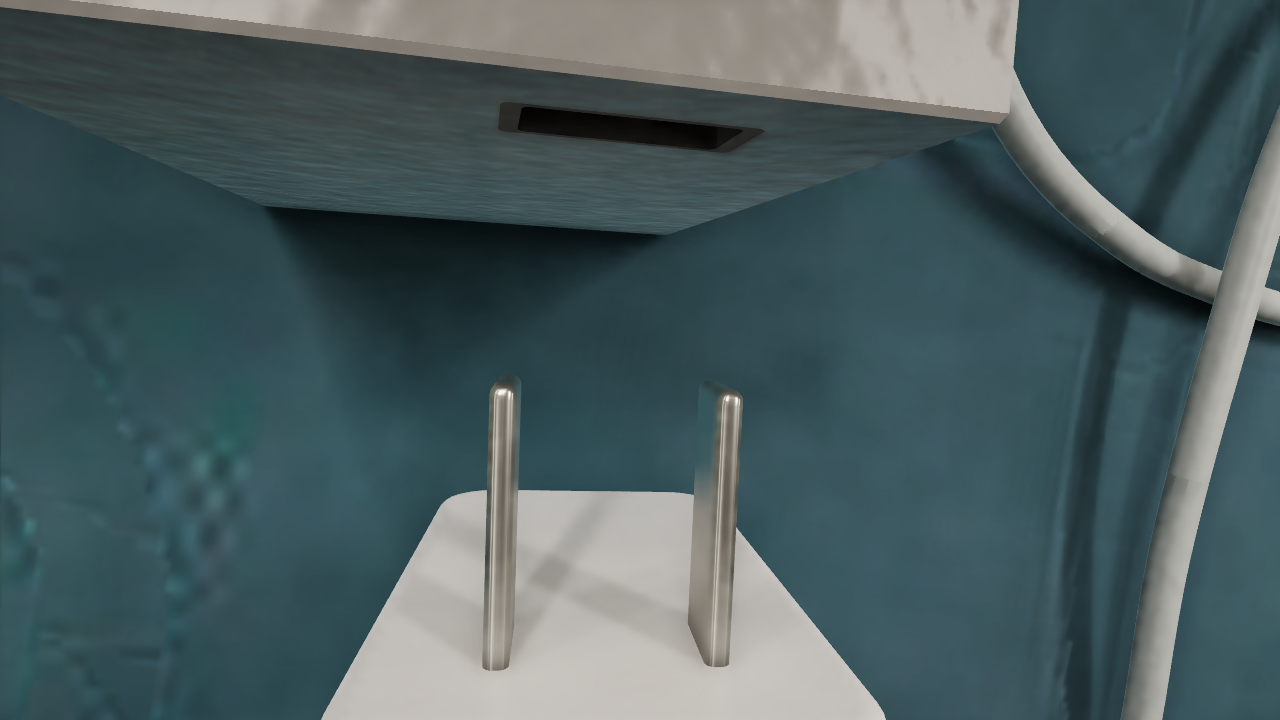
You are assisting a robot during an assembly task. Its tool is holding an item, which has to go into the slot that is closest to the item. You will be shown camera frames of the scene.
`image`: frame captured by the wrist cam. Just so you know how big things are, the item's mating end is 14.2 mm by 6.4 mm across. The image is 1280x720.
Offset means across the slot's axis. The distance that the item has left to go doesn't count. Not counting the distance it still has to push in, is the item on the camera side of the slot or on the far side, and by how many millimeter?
On the camera side, 9 mm.
